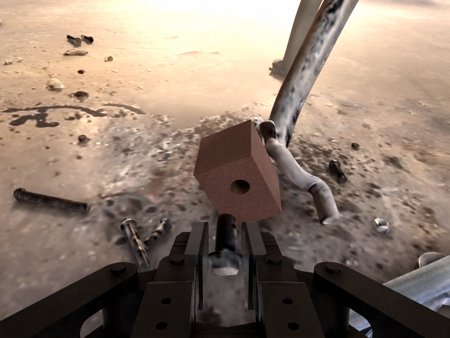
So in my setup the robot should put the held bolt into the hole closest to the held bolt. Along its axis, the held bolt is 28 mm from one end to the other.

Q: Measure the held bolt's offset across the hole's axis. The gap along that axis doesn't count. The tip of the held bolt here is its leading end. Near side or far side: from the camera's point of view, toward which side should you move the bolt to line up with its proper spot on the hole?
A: Far side
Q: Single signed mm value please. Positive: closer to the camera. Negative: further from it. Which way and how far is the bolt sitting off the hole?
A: 2
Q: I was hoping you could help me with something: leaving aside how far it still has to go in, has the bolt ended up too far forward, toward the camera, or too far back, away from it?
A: forward
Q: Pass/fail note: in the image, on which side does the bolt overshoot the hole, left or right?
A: Left
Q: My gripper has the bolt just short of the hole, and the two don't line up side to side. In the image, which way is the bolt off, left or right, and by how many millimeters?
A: Left, 6 mm
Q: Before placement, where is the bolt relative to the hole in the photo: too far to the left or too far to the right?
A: It's too far to the left.
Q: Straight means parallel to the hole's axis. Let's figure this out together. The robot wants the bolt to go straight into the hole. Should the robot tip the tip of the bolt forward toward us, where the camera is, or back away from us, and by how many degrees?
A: Back away from us, 17 degrees.
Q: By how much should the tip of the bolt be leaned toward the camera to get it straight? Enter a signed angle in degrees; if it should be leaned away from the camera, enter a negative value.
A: -17°
